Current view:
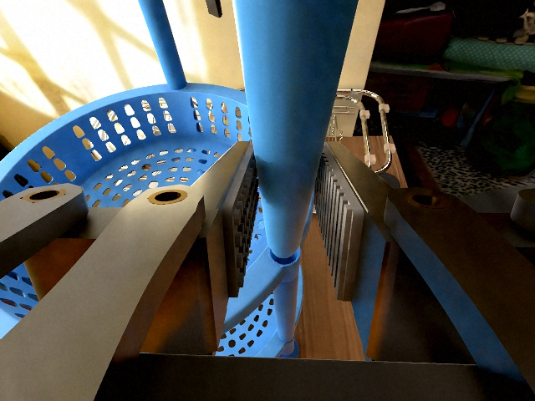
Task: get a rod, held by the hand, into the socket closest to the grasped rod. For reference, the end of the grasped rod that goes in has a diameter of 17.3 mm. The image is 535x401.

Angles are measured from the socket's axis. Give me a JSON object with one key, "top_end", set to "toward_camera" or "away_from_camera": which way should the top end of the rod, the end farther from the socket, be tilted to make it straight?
{"top_end": "away_from_camera"}
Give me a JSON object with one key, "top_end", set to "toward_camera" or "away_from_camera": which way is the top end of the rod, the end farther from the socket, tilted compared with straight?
{"top_end": "toward_camera"}
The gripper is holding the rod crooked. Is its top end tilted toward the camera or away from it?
toward
